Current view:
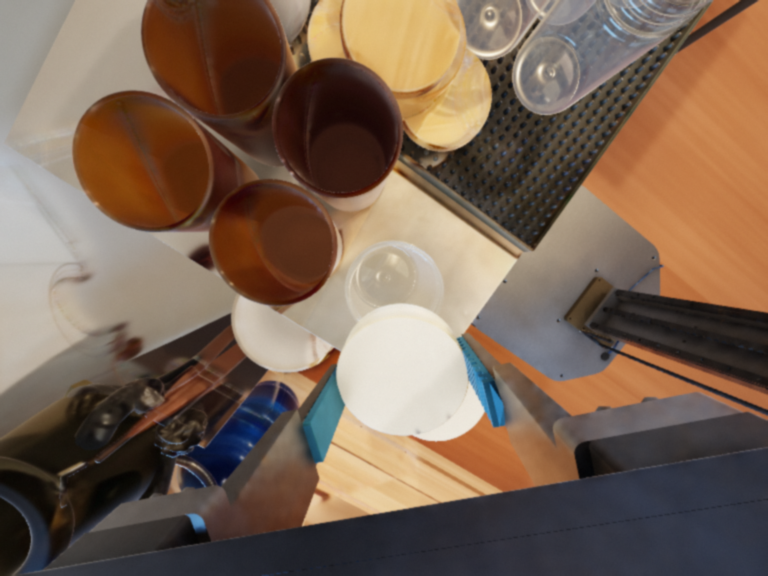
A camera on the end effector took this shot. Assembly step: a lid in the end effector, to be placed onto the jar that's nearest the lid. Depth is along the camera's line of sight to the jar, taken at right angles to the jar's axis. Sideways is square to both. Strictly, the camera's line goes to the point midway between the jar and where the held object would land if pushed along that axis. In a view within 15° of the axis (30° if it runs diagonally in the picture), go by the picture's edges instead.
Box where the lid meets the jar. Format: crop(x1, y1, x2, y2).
crop(200, 180, 570, 550)
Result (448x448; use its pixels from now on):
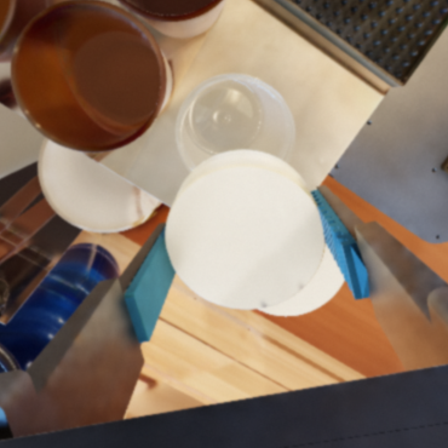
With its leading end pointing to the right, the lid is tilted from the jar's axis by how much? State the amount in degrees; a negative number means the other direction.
7
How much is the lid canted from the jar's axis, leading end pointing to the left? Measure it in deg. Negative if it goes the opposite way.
-7
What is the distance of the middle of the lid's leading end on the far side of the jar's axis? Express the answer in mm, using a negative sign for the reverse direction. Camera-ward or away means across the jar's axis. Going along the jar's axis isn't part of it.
30.7
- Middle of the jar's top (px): (237, 138)
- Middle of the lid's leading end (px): (243, 215)
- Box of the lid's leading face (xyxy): [175, 149, 313, 276]
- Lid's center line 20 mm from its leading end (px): (244, 240)
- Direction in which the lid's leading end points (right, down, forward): [0.05, -0.21, 0.98]
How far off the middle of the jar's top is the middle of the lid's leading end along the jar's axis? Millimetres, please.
Hard to tell when looking along the axis: roughly 5 to 21 mm. A look from the side would help.
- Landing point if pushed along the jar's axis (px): (240, 204)
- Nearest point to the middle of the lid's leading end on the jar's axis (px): (241, 143)
